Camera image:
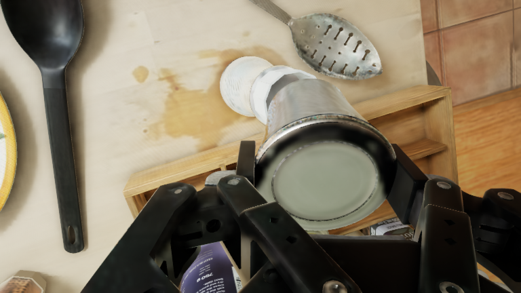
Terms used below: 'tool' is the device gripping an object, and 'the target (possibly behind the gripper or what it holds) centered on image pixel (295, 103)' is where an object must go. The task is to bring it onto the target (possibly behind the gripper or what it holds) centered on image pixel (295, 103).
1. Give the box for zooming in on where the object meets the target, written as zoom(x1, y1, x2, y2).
zoom(200, 10, 420, 230)
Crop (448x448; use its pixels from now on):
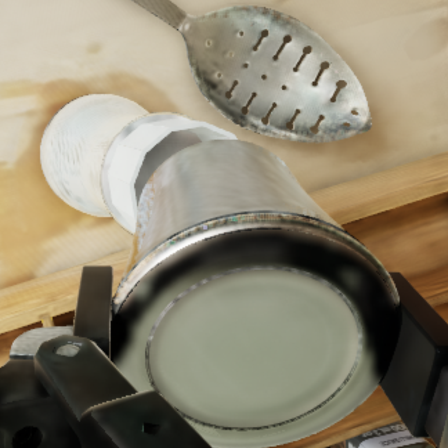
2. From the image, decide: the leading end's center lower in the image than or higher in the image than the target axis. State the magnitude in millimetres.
4.2 mm lower
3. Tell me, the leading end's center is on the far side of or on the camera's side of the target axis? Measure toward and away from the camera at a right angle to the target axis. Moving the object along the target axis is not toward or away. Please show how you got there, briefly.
Leading end at (218, 215), target at (194, 189)
Gap along the axis ≈ 17.1 mm
Pushed straight on, it lands at (199, 206)
Its miss has a component of 11.4 px away from the camera
Scale that way ≈ 3.0 px/mm
Offset = 11.4 / 3.0 = 3.8 mm
Final answer: far side
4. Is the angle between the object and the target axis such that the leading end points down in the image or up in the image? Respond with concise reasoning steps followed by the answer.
Leading end at (218, 215)
50 mm back along its center line: (244, 321)
If it were straight, that would be at (296, 250)
The difference has a component of 86.9 px down in the image
At about 4.43 px/mm, that's 86.9 / 4.43 = 19.6 mm
Its back end leans asin(19.6 / 50) = 23° that way, so its leading end points up in the image
Final answer: up
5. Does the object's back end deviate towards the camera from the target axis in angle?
yes
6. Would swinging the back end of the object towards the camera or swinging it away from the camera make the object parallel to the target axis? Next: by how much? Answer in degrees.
3° away
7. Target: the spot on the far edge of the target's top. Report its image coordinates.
(250, 213)
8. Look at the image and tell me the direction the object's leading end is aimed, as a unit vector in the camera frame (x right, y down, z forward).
[0.00, -0.57, 0.82]
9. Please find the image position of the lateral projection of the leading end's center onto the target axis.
(213, 197)
